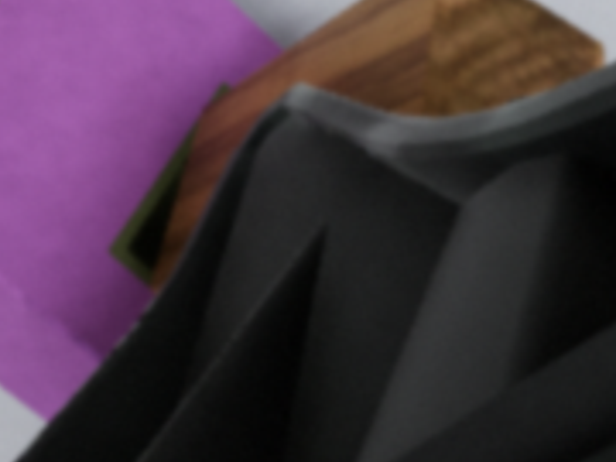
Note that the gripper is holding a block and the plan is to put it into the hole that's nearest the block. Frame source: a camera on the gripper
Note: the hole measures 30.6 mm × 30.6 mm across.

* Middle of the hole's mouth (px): (253, 229)
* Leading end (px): (258, 227)
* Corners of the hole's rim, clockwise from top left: (226, 97), (357, 214), (283, 380), (125, 249)
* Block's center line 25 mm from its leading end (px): (354, 178)
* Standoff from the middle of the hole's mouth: 1.4 mm
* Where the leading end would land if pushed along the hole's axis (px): (253, 230)
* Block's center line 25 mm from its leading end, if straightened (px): (359, 175)
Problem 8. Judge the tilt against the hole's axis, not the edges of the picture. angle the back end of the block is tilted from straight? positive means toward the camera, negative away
+3°
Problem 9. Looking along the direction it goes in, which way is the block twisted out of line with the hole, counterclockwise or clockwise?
It's twisted 17° counterclockwise out of line.
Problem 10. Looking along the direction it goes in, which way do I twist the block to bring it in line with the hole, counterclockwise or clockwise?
Twist it 17° clockwise.
